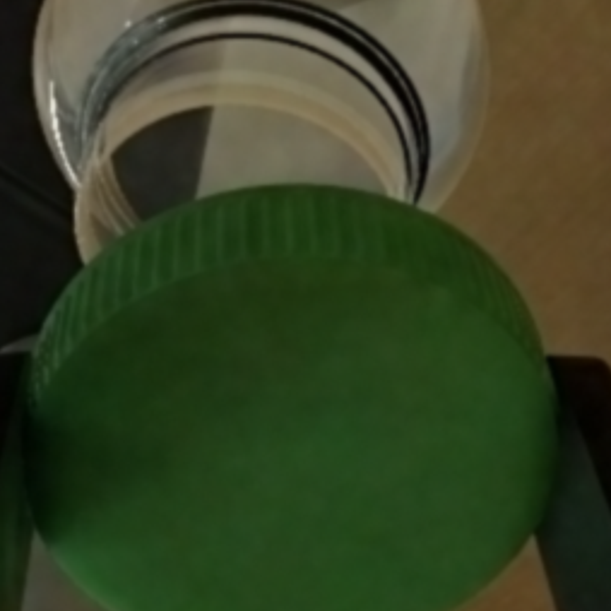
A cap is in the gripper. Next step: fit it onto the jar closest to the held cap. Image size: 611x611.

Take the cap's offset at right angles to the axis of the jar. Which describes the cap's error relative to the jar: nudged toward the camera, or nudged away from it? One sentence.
It's nudged toward the camera.
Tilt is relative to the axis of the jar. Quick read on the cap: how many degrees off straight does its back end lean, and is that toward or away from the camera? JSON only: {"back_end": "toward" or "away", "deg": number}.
{"back_end": "toward", "deg": 5}
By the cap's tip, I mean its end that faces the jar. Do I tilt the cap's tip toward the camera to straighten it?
Yes.
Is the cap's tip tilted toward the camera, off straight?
No.
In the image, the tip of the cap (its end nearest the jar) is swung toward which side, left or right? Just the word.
left
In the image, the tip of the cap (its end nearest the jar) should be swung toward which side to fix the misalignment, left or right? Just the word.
right
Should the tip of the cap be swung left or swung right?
It should be swung right.
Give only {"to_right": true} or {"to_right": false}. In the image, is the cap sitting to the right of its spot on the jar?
{"to_right": true}
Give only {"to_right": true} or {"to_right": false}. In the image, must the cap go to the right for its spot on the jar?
{"to_right": false}
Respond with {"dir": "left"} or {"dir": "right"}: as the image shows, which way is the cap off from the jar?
{"dir": "right"}
